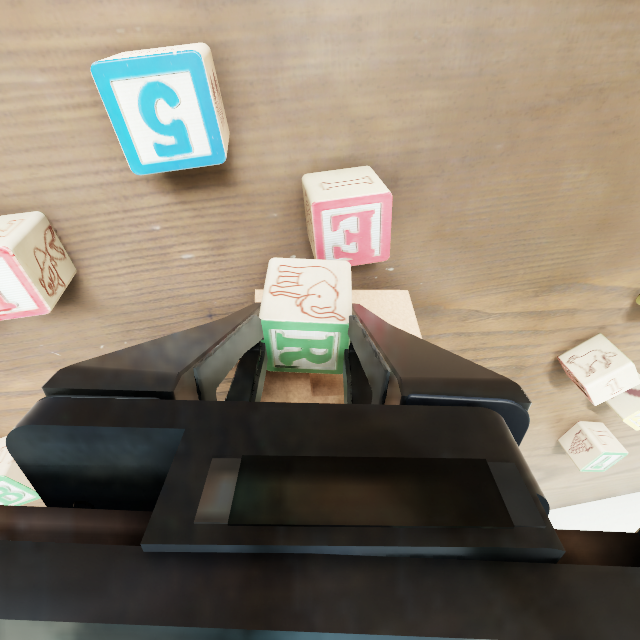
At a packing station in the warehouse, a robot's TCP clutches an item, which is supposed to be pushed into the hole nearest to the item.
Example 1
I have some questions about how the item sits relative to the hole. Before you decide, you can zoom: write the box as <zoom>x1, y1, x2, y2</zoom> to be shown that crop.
<zoom>190, 230, 470, 510</zoom>
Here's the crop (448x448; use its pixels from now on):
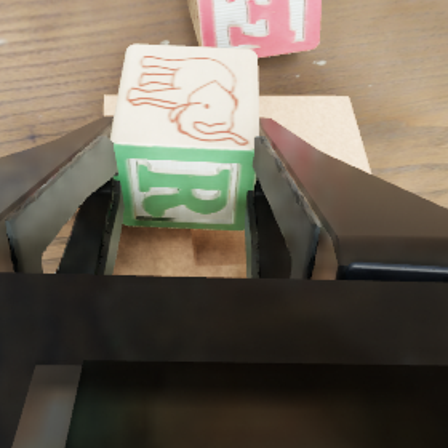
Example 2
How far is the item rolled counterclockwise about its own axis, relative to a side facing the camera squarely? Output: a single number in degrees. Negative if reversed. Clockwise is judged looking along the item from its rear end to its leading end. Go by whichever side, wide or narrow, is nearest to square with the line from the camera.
-3
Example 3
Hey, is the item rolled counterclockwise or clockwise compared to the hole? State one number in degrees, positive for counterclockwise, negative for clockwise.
-9
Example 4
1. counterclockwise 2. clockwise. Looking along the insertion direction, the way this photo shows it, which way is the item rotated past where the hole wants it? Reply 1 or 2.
2
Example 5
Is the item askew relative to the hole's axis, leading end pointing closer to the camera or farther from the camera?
Closer
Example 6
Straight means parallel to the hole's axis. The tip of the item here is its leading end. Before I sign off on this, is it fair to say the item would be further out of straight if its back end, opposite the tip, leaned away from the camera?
Yes
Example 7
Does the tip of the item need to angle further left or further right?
Further left
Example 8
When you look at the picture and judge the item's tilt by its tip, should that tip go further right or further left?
The tip should go further left.
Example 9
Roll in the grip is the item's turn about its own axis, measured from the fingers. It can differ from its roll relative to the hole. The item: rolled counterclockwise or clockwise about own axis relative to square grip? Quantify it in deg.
0°
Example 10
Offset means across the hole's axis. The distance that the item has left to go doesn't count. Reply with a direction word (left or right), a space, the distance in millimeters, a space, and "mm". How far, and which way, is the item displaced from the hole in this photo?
left 16.8 mm
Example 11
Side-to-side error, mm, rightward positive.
-16.8 mm
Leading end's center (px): (188, 177)
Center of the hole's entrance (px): (246, 208)
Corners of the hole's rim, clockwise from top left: (183, 158), (292, 157), (314, 260), (194, 266)
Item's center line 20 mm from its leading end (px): (188, 124)
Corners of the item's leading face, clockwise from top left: (135, 129), (247, 135), (247, 232), (120, 226)
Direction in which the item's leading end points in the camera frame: [-0.03, 0.64, 0.77]
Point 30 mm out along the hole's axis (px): (275, 147)
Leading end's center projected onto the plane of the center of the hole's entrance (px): (183, 196)
